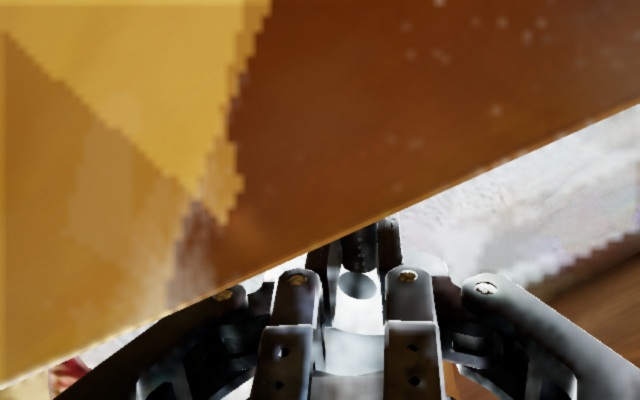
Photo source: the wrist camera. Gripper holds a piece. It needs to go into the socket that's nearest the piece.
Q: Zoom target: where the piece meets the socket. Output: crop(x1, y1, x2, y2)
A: crop(310, 230, 420, 340)
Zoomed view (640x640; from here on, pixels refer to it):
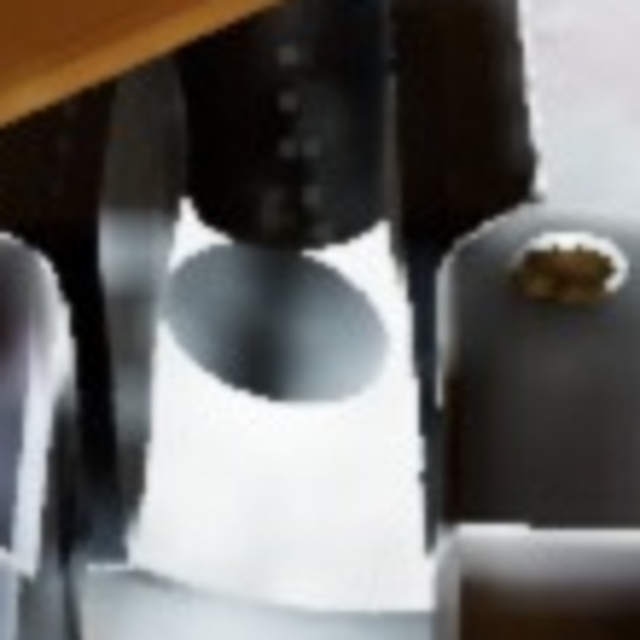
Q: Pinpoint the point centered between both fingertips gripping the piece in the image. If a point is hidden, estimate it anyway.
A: (285, 7)
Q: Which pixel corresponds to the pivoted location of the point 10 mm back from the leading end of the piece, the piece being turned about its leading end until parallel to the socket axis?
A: (326, 72)
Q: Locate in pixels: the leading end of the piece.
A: (292, 213)
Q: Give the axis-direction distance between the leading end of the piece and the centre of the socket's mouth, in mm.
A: 7.9 mm
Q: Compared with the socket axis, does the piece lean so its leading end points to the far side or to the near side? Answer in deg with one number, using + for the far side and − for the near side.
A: -3
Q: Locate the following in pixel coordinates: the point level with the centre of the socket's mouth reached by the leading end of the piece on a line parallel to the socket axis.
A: (267, 319)
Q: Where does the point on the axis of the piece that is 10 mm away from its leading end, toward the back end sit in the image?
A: (283, 63)
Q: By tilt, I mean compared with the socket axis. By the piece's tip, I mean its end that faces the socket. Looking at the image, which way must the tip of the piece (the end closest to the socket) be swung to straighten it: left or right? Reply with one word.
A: left
